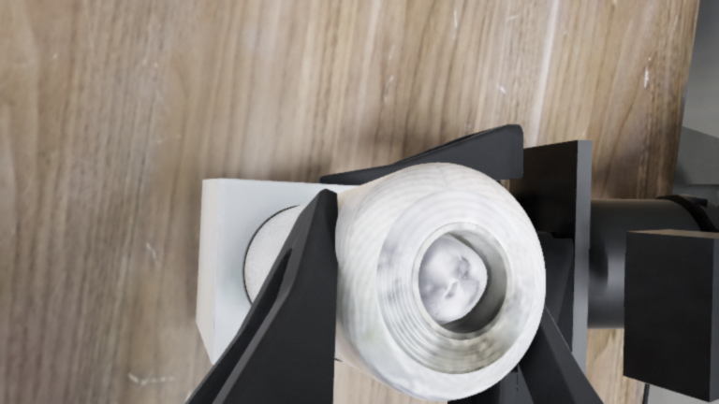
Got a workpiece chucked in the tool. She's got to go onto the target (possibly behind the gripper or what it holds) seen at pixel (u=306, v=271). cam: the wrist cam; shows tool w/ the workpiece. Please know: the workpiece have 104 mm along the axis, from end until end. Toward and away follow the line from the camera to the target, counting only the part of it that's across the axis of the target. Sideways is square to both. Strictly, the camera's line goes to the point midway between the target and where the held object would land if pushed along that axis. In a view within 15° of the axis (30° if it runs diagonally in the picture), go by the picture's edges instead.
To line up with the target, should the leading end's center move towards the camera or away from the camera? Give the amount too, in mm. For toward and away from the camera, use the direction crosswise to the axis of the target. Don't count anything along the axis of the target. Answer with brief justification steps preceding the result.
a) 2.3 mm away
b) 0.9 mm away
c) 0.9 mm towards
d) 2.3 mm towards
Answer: Leading end at (308, 270), target at (306, 271)
Gap along the axis ≈ 3.3 mm
Pushed straight on, it lands at (305, 269)
Its miss has a component of 2.4 px towards the camera
Scale that way ≈ 2.59 px/mm
Offset = 2.4 / 2.59 = 0.9 mm
Final answer: b

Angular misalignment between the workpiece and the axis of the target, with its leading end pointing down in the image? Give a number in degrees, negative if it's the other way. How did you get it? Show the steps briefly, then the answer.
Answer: Leading end at (308, 270)
50 mm back along its center line: (360, 273)
If it were straight, that would be at (355, 295)
The difference has a component of 21.4 px up in the image
At about 3.58 px/mm, that's 21.4 / 3.58 = 6.0 mm
Its rear end leans asin(6.0 / 50) = 7° that way, so its leading end points down in the image
Final answer: +7
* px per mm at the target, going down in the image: 2.7
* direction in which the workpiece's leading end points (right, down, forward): [-0.38, 0.09, 0.92]
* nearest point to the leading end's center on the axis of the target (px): (309, 273)
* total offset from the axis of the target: 1.1 mm
